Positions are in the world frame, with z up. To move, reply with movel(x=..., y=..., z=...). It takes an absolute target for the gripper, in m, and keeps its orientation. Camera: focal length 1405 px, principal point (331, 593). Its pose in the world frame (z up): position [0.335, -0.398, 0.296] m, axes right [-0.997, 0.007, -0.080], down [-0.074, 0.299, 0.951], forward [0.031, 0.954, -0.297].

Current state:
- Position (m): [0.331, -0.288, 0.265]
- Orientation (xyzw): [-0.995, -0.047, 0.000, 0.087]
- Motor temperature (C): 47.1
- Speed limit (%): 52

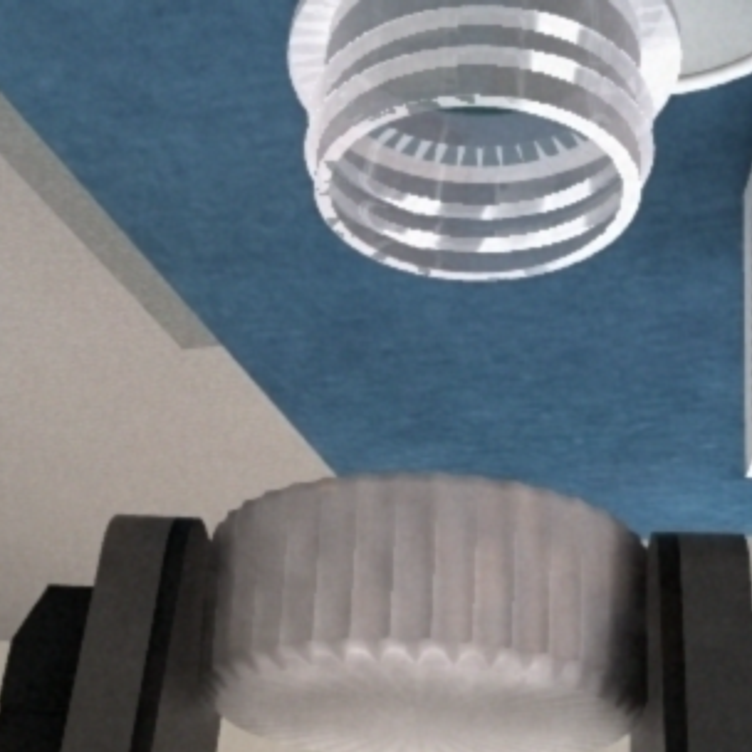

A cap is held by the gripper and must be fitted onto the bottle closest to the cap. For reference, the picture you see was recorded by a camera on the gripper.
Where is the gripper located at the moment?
[0.331, -0.288, 0.265]
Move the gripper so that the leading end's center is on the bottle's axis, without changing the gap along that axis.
movel(x=0.329, y=-0.286, z=0.265)
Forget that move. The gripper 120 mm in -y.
movel(x=0.331, y=-0.408, z=0.265)
